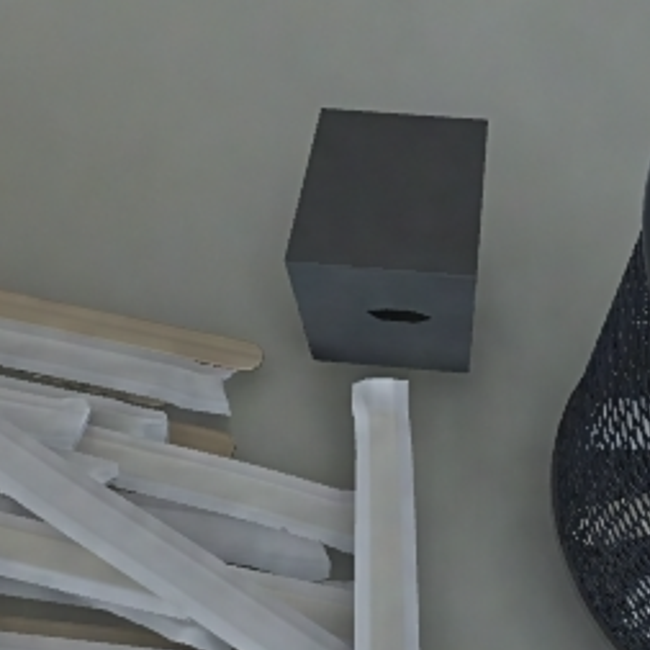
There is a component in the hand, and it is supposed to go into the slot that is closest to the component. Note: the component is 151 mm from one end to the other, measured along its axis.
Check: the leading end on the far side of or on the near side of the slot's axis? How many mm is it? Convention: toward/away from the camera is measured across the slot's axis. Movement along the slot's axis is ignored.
near side, 0.4 mm
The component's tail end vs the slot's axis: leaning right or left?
right
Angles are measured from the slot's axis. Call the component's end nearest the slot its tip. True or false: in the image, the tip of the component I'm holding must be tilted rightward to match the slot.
True
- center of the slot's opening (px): (398, 315)
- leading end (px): (380, 379)
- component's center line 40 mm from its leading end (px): (384, 614)
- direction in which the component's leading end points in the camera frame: [-0.06, -0.81, 0.59]
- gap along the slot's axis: 14.2 mm
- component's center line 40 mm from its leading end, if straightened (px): (347, 613)
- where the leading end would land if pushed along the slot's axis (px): (390, 313)
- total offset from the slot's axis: 1.7 mm
